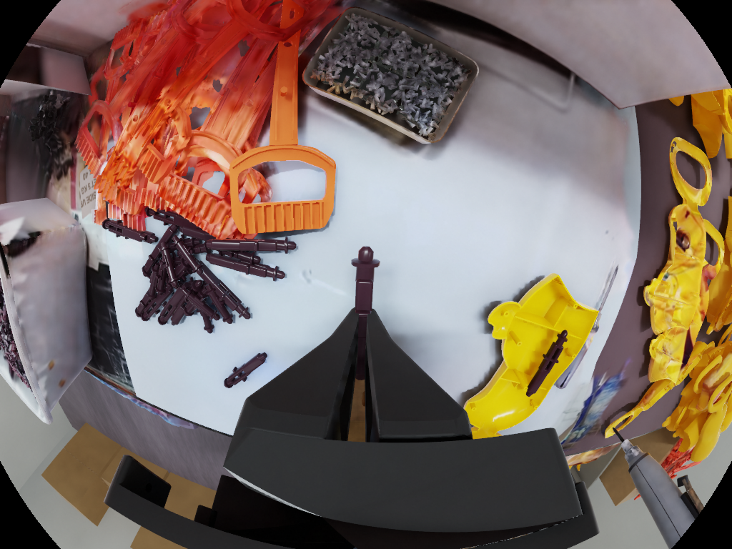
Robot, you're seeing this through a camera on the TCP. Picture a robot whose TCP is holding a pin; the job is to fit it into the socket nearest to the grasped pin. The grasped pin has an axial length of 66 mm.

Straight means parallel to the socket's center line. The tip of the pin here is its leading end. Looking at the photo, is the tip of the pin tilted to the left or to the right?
To the left.
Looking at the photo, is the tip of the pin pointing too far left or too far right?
It's pointing too far left.
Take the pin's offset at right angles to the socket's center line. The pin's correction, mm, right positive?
4.7 mm
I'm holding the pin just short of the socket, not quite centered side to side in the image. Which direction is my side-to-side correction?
Rightward.
